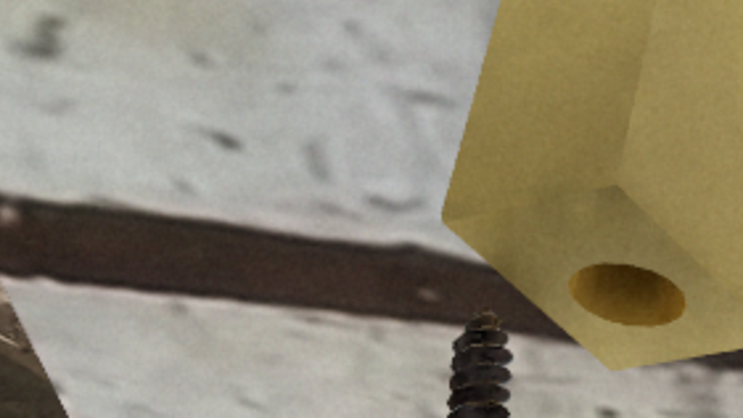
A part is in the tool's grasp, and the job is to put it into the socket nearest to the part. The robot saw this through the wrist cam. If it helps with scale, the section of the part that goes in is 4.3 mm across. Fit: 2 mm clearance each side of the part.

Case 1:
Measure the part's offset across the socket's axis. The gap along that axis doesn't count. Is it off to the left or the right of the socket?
left
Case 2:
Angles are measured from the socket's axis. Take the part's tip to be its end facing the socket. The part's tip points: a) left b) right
a
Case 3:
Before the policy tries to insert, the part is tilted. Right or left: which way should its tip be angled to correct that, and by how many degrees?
Right, 9 degrees
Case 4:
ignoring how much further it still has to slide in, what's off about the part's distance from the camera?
it's too far
